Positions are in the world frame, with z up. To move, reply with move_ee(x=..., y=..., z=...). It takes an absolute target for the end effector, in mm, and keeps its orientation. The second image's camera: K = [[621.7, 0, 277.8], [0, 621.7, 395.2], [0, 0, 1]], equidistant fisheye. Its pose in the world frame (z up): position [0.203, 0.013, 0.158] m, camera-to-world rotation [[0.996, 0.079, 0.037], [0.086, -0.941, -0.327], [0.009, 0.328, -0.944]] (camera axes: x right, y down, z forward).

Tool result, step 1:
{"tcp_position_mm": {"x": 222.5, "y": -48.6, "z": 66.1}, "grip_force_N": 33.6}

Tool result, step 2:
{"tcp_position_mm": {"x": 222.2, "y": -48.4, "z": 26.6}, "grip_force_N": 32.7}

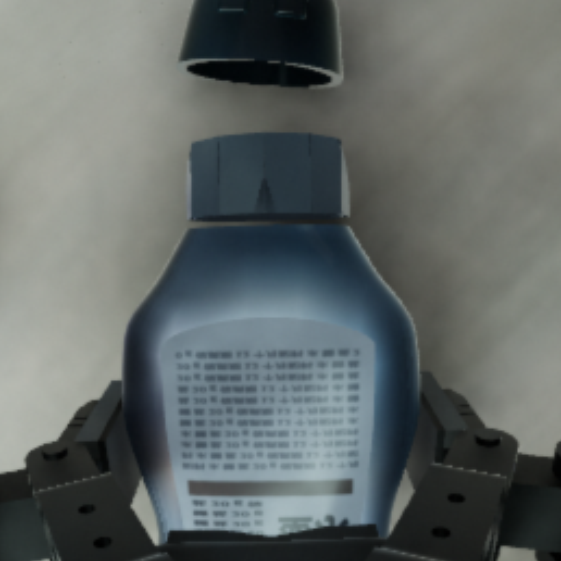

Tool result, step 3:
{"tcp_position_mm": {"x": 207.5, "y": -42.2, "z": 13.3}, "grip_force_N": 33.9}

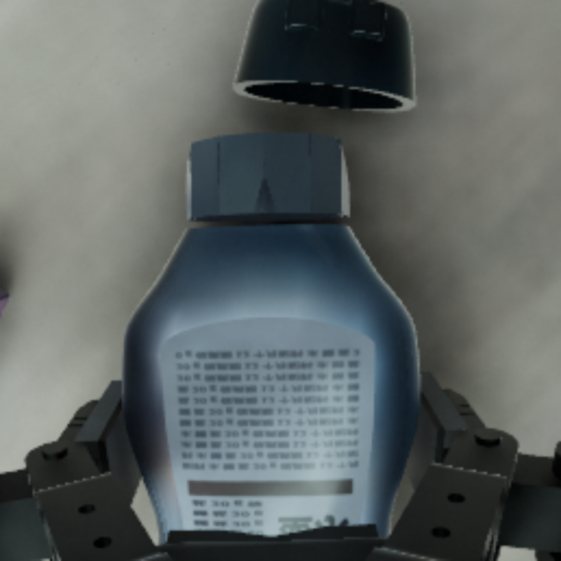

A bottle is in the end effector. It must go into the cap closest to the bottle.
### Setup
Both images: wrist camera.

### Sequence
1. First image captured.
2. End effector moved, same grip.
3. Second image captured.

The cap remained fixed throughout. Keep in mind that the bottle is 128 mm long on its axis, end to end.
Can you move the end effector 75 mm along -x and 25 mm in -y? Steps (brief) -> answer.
Now at {"x": 207.5, "y": -42.2, "z": 13.3}
Move by {"x": -75.0, "y": -25.0, "z": 0.0}
x: 207.5 - 75.0 = 132.5
y: -42.2 - 25.0 = -67.2
z: 13.3 + 0.0 = 13.3
Answer: move_ee(x=132.5, y=-67.2, z=13.3)

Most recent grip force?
33.9 N
